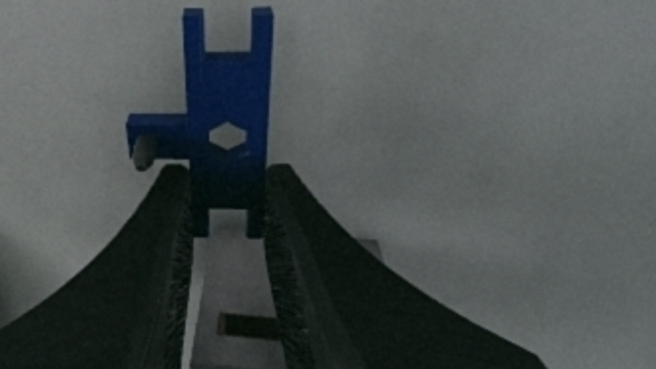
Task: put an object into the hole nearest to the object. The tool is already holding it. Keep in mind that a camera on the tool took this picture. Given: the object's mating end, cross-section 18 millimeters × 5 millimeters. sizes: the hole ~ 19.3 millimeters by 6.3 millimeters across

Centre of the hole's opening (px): (262, 327)
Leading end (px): (227, 231)
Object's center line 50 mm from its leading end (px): (227, 62)
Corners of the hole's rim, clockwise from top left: (225, 314), (300, 321), (302, 342), (223, 333)
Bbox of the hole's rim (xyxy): [223, 314, 302, 342]
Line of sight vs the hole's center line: 44°
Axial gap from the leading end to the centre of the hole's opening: 19.7 mm
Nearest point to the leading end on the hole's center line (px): (264, 263)
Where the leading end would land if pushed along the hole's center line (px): (227, 292)
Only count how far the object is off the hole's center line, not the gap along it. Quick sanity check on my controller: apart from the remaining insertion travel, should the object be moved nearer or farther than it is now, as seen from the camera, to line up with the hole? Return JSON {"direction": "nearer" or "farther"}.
{"direction": "nearer"}
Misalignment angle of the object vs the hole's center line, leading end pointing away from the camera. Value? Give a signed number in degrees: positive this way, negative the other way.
+11
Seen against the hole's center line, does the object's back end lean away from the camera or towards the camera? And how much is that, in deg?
Towards, 11°
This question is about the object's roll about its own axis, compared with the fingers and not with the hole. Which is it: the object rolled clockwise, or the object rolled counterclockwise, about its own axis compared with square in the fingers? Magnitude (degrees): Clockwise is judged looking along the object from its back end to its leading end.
Clockwise, 1°
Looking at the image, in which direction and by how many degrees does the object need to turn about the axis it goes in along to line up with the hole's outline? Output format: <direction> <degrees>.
clockwise 5
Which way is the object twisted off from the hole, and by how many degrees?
Counterclockwise, 5°
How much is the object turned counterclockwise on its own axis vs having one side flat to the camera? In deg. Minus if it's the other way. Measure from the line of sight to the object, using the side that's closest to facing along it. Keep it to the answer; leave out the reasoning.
+1
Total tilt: 11°
